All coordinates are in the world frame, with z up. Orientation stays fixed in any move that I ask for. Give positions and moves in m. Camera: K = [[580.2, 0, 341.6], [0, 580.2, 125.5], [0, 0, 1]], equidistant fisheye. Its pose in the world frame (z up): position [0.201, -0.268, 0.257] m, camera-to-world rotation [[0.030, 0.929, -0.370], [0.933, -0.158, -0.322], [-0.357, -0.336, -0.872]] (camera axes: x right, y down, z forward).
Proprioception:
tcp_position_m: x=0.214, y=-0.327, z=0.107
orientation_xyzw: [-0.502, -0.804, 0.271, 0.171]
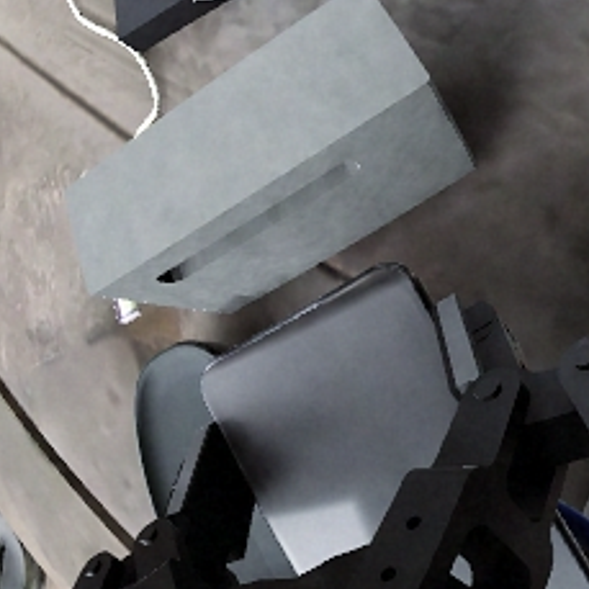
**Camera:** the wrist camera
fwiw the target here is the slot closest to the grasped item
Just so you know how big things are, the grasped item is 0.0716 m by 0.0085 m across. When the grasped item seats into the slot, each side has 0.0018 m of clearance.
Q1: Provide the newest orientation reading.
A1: [-0.502, -0.804, 0.271, 0.171]
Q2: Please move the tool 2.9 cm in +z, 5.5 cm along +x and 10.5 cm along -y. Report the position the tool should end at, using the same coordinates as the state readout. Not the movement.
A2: x=0.269, y=-0.432, z=0.136
